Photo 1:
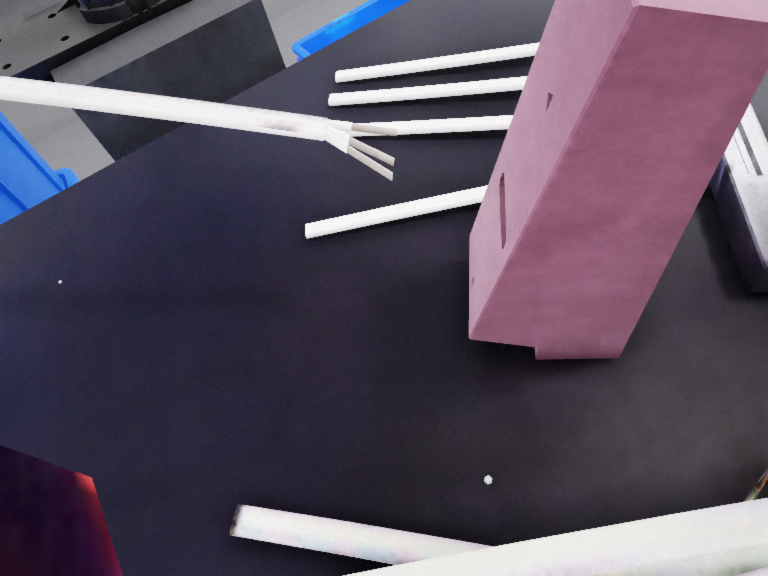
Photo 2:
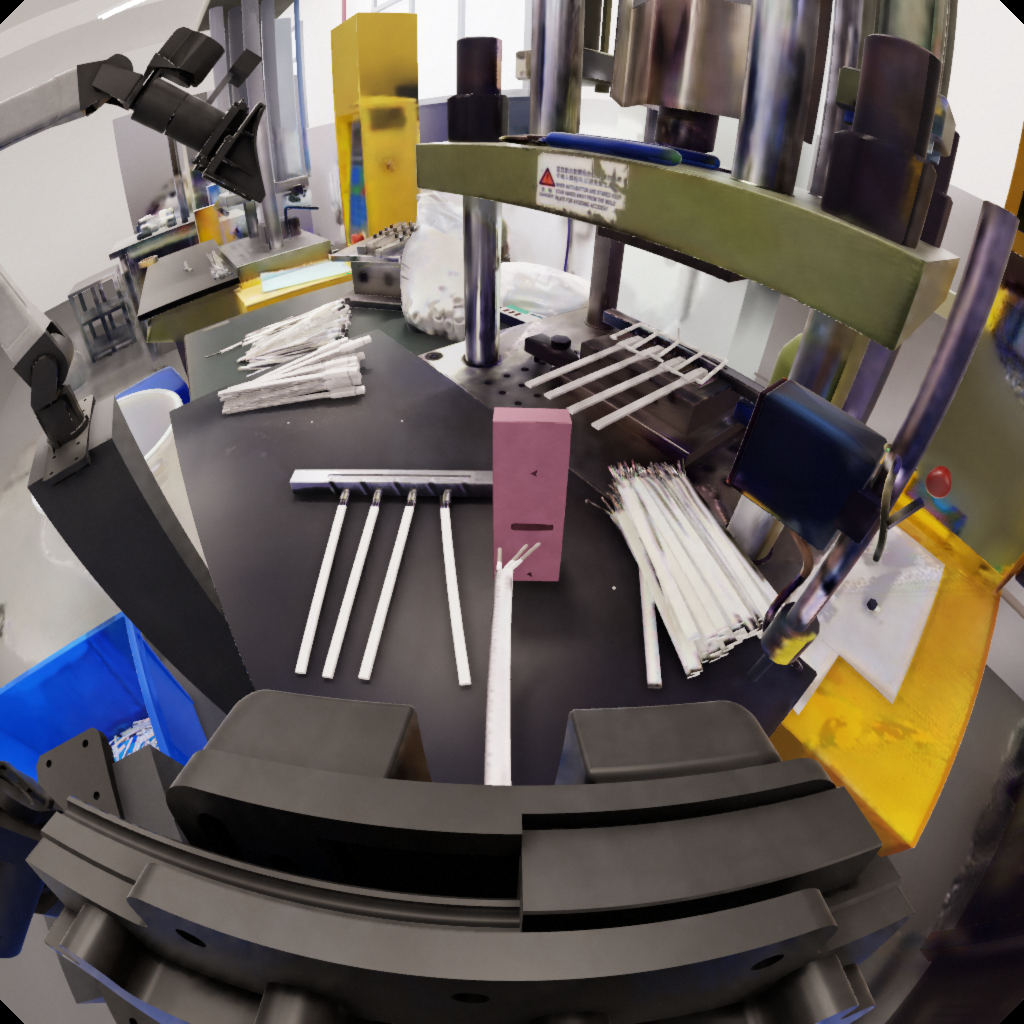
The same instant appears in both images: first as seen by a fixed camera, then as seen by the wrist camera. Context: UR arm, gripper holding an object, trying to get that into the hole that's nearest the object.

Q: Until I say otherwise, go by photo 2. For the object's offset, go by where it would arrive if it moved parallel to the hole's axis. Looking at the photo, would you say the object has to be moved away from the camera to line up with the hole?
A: Yes
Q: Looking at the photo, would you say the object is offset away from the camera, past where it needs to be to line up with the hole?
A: No
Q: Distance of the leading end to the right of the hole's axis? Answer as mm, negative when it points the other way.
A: -7.5
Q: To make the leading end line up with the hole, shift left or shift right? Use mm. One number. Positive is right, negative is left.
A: 7.5
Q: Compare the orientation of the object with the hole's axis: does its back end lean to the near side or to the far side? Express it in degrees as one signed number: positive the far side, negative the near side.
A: 0
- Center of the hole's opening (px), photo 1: [502, 209]
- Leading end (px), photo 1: [394, 153]
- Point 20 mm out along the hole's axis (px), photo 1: [429, 200]
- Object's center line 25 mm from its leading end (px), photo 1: [301, 142]
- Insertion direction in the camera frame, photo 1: [0.99, 0.12, 0.02]
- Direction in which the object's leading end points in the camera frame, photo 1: [0.99, 0.11, 0.02]
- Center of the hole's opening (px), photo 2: [532, 527]
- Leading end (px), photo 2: [519, 546]
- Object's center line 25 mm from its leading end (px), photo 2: [519, 575]
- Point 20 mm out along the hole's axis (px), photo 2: [533, 546]
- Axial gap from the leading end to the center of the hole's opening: 31.0 mm
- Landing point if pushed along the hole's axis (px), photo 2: [519, 516]
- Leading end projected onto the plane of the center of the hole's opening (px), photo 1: [509, 168]
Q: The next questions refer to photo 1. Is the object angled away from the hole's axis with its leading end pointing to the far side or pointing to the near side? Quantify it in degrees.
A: 1° to the far side
